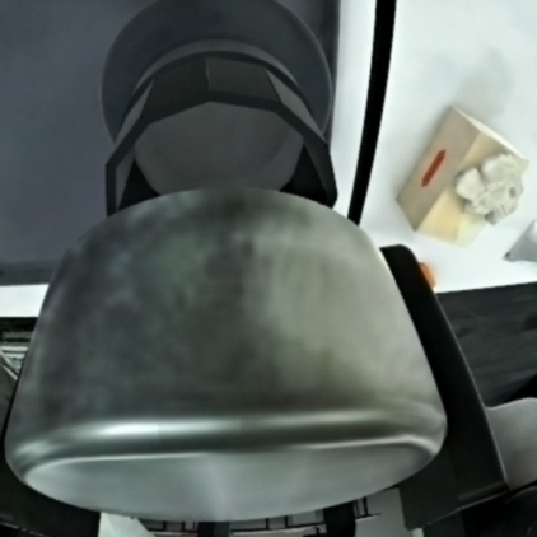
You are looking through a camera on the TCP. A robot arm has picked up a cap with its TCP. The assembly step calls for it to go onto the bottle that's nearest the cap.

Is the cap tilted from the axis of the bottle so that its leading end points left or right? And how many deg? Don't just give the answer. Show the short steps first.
Leading end at (221, 333)
20 mm back along its center line: (228, 470)
If it were straight, that would be at (224, 471)
The difference has a component of 3.9 px right
At about 8.49 px/mm, that's 3.9 / 8.49 = 0.5 mm
Its back end leans asin(0.5 / 20) = 1° that way, so its leading end points left
Final answer: left, 1°
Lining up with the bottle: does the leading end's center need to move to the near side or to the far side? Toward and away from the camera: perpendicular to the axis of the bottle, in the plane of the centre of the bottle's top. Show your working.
Leading end at (221, 333), bottle at (220, 204)
Gap along the axis ≈ 25.2 mm
Pushed straight on, it lands at (217, 222)
Its miss has a component of 17.7 px to the far side
Scale that way ≈ 4.2 px/mm
Offset = 17.7 / 4.2 = 4.2 mm
Final answer: near side
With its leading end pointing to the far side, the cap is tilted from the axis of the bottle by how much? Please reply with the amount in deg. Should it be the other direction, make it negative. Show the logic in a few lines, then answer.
If it were straight, the cap would be seen about 56° from end-on
It's seen about 56° from end-on
Its back end leans 56 - 56 = 0°
Final answer: 0
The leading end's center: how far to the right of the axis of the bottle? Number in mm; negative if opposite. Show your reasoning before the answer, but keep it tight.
Leading end at (221, 333), bottle at (220, 204)
Gap along the axis ≈ 25.2 mm
Pushed straight on, it lands at (217, 222)
Its miss has a component of 3.9 px left
Scale that way ≈ 5.34 px/mm
Offset = 3.9 / 5.34 = 0.7 mm
Final answer: -0.7
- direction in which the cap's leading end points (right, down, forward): [-0.02, -0.71, 0.70]
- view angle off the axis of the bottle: 37°
